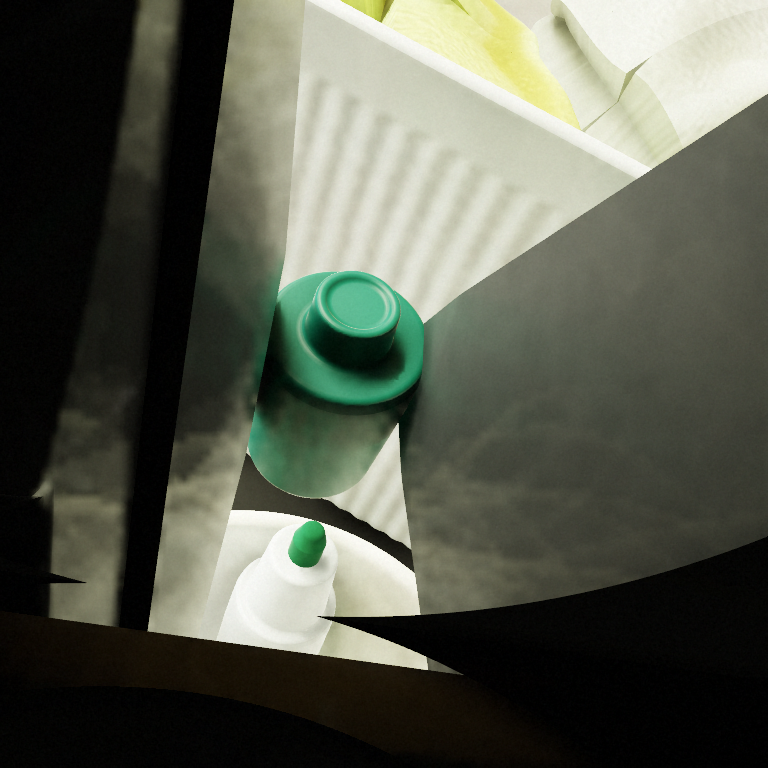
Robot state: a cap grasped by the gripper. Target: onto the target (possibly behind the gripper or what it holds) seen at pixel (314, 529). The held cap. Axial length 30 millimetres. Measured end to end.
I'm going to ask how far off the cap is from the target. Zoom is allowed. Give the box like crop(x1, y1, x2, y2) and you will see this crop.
crop(140, 260, 510, 630)
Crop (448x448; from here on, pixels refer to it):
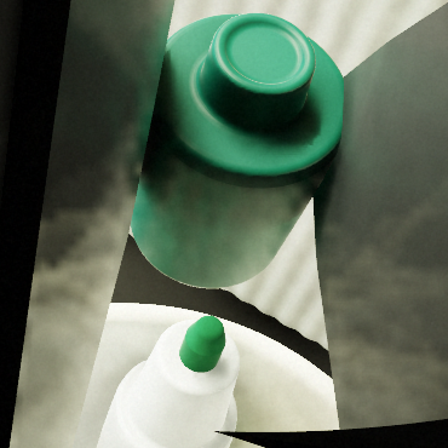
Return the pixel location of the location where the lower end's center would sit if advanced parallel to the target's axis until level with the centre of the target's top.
(173, 302)
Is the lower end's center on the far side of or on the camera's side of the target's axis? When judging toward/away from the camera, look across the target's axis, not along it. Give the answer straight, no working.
Far side
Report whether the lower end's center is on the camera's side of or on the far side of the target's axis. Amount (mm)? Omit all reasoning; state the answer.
1.0 mm to the far side
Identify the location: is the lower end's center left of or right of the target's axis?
Left
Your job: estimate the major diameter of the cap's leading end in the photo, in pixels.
155
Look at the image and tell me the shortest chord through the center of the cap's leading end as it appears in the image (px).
131
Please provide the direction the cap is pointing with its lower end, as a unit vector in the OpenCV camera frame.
[-0.22, 0.57, 0.79]
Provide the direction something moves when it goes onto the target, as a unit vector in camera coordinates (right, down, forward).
[-0.28, 0.56, 0.78]
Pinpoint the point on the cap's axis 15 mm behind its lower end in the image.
(231, 143)
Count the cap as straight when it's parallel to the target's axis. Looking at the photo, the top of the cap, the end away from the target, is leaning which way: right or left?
left
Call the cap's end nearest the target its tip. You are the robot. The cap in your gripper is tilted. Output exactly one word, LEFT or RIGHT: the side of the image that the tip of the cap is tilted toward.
RIGHT
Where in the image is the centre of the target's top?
(211, 326)
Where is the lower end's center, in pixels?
(206, 222)
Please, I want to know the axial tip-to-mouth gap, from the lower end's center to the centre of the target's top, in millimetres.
19.5
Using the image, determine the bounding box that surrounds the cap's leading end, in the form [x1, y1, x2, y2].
[128, 157, 282, 291]
